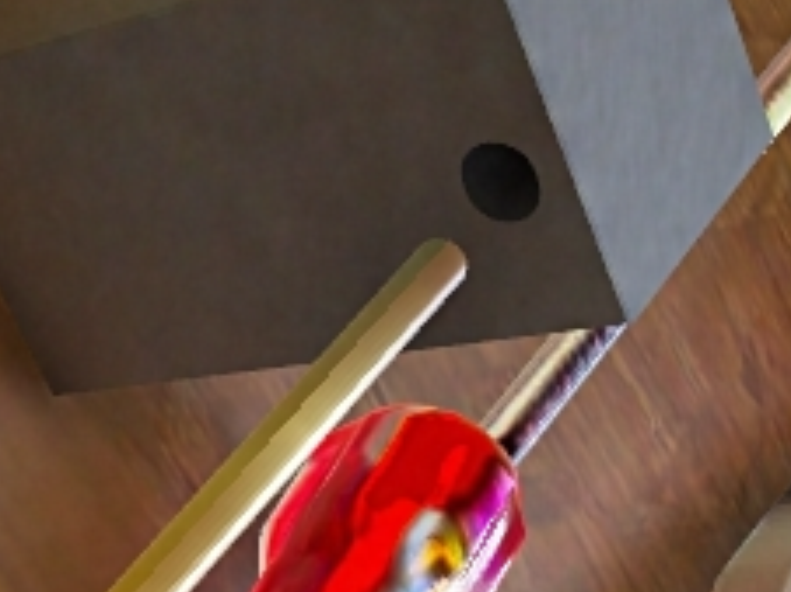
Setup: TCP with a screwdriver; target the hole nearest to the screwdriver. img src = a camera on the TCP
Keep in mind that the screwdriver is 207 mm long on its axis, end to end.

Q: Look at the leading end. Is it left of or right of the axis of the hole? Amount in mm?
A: Right, 0.5 mm
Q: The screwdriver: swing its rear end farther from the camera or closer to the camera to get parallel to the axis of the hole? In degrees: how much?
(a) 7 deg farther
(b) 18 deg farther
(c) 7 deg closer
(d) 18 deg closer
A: a
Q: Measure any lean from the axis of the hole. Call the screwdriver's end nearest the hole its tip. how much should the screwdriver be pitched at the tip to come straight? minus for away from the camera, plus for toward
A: +7°
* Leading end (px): (443, 260)
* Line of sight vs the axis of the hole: 40 deg
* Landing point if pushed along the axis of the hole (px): (503, 189)
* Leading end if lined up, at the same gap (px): (440, 254)
